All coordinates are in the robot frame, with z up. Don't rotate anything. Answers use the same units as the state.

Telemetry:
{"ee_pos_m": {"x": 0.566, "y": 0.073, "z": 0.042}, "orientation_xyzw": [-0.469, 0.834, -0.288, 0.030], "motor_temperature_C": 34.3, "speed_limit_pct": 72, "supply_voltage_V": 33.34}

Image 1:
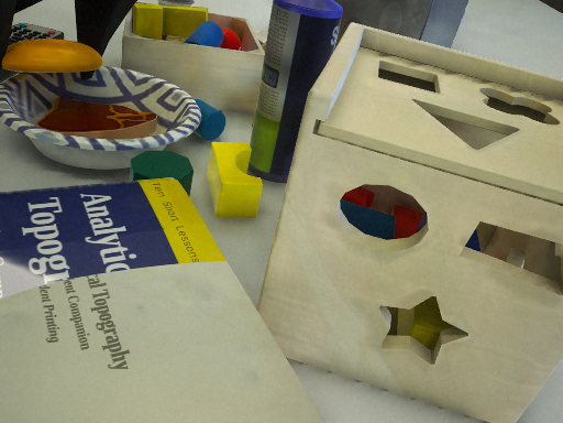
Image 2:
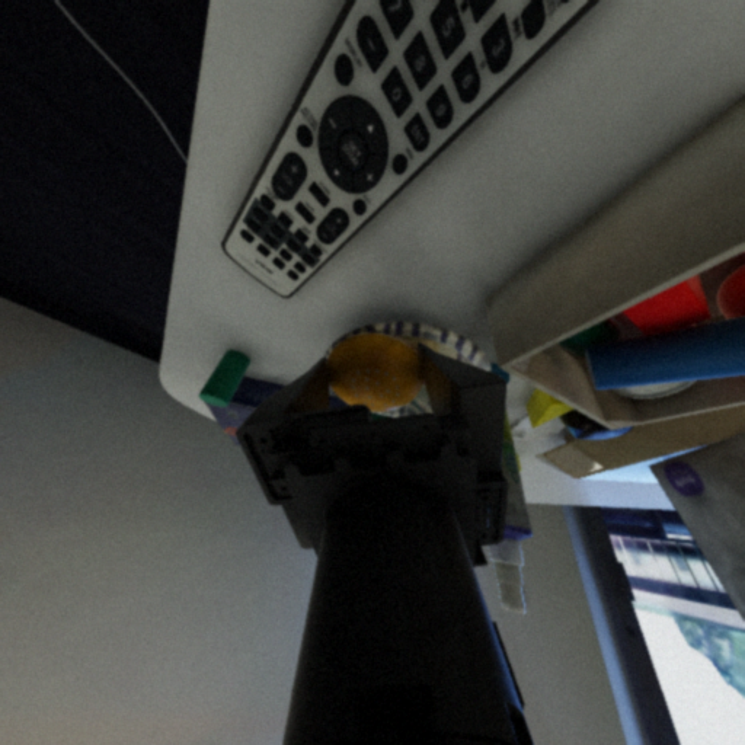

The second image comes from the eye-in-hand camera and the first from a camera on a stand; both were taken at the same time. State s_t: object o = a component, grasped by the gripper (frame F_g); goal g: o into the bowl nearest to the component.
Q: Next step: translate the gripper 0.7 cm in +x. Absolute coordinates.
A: {"x": 0.573, "y": 0.073, "z": 0.042}
